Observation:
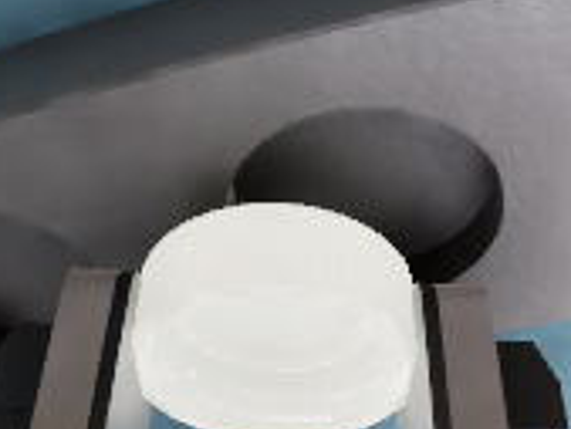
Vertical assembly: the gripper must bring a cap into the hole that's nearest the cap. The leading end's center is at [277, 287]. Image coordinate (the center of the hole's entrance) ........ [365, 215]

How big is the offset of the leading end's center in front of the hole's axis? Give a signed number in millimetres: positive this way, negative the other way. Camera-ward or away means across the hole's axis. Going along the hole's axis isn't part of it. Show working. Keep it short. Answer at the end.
Leading end at [277, 287], hole at [365, 215]
Gap along the axis ≈ 6.4 mm
Pushed straight in, it lands at [278, 244]
Its miss has a component of 28.4 px away from the viewer
Scale that way ≈ 6.34 px/mm
Offset = 28.4 / 6.34 = 4.5 mm
So: -4.5
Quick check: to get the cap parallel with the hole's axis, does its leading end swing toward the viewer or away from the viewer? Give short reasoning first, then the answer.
Leading end at [277, 287]
10 mm back along its center line: [273, 367]
If it were straight, that would be at [274, 363]
The difference has a component of 4.5 px away from the viewer
At about 5.85 px/mm, that's 4.5 / 5.85 = 0.8 mm
Its rear end leans asin(0.8 / 10) = 5° that way, so its leading end points toward the viewer
So: away
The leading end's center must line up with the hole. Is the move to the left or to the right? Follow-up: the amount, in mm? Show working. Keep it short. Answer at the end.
Leading end at [277, 287], hole at [365, 215]
Gap along the axis ≈ 6.4 mm
Pushed straight in, it lands at [278, 244]
Its miss has a component of 87.5 px to the left
Scale that way ≈ 9.14 px/mm
Offset = 87.5 / 9.14 = 9.6 mm
So: 9.6 mm right
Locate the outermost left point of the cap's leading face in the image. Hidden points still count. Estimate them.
[143, 286]
